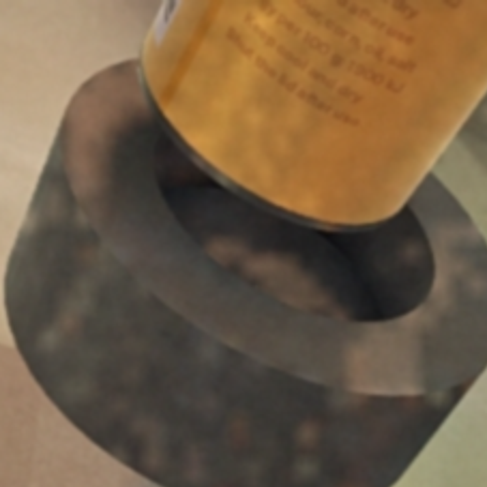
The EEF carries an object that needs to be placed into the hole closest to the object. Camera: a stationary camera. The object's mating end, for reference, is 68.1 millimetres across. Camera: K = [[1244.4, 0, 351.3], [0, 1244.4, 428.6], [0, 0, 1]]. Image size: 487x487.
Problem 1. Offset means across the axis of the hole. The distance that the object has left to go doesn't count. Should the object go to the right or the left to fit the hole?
It should go to the right.
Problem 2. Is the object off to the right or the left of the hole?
It's off to the left.
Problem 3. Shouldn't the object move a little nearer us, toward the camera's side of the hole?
Yes
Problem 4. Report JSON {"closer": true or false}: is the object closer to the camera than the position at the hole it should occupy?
{"closer": false}
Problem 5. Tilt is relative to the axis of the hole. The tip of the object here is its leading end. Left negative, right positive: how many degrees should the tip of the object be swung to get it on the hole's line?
3°
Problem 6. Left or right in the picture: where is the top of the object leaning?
Right
